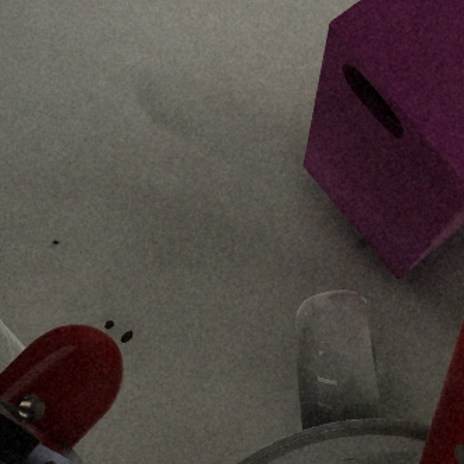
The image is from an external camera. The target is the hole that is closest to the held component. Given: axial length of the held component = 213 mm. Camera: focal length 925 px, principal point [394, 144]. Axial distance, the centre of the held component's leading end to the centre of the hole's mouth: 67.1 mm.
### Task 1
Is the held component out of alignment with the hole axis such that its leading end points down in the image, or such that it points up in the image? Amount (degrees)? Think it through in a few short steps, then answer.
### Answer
Leading end at [110, 336]
10 mm back along its center line: [67, 379]
If it were straight, that would be at [62, 373]
The difference has a component of 8.0 px down in the image
At about 5.66 px/mm, that's 8.0 / 5.66 = 1.4 mm
Its rear end leans asin(1.4 / 10) = 8° that way, so its leading end points up in the image
Answer: 8 degrees up

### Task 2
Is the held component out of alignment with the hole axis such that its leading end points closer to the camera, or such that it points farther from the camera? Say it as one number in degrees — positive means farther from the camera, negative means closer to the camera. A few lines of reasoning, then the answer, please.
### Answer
If it were straight, the held component would be seen about 93° from end-on
It's seen about 88° from end-on
Its rear end leans 93 - 88 = 5° closer to the camera, so its leading end points farther from the camera
Answer: 5

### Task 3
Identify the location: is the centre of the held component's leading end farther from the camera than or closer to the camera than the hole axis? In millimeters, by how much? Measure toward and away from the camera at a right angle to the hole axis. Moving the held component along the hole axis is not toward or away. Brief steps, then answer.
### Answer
Leading end at [110, 336], hole at [372, 101]
Gap along the axis ≈ 67.1 mm
Pushed straight in, it lands at [390, 121]
Its miss has a component of 2.1 px closer to the camera
Scale that way ≈ 1.53 px/mm
Offset = 2.1 / 1.53 = 1.4 mm
Answer: 1.4 mm closer

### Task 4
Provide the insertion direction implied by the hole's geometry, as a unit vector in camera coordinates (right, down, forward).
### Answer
[0.75, -0.59, 0.30]

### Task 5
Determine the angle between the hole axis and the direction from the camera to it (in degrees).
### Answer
72

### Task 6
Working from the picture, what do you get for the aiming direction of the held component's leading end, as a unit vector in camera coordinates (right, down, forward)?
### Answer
[0.64, -0.68, 0.37]
